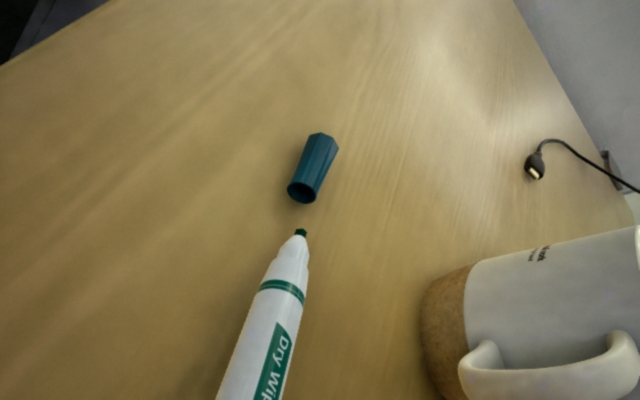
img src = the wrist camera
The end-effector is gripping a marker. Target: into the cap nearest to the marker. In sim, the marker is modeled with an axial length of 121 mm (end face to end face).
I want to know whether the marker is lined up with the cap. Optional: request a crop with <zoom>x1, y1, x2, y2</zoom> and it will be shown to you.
<zoom>230, 150, 390, 310</zoom>
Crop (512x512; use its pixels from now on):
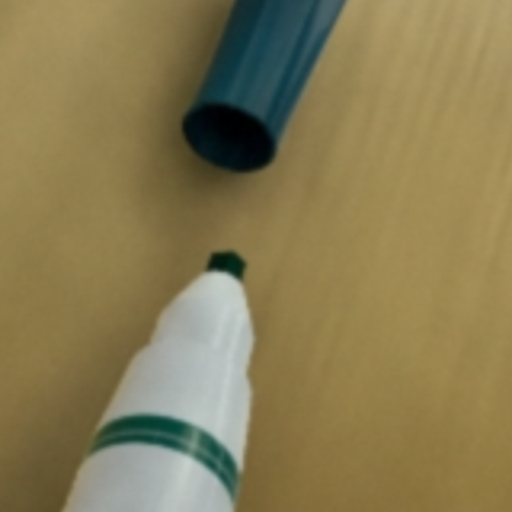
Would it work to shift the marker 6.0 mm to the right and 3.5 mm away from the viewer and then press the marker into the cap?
Not yet. That move goes the wrong way. Swing the marker's rear end 3° to the left and 12° away from the viewer, pivoting on its leading end. Move the marker 6.0 mm to the left and 3.5 mm away from the viewer. Then push it straight in.
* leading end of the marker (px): (226, 254)
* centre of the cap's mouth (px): (229, 138)
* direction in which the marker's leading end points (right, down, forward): [0.17, -0.60, 0.78]
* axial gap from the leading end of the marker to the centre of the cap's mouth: 21.7 mm
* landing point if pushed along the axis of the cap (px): (273, 140)
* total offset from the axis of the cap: 6.9 mm
